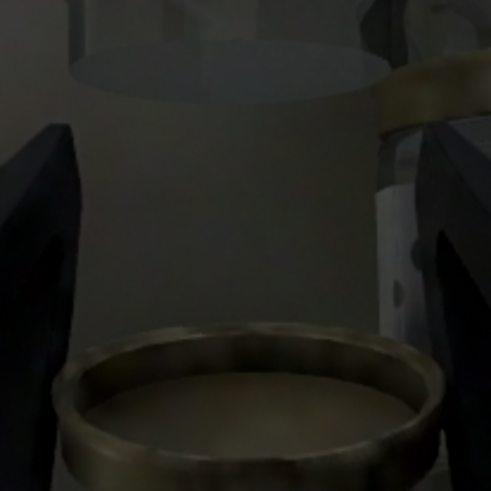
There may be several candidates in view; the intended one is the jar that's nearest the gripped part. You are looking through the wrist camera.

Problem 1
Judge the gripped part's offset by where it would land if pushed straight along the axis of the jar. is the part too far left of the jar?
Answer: no
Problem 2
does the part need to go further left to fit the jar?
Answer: yes
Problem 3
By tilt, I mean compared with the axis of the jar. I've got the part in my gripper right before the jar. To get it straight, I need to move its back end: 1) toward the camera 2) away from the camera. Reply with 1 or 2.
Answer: 1
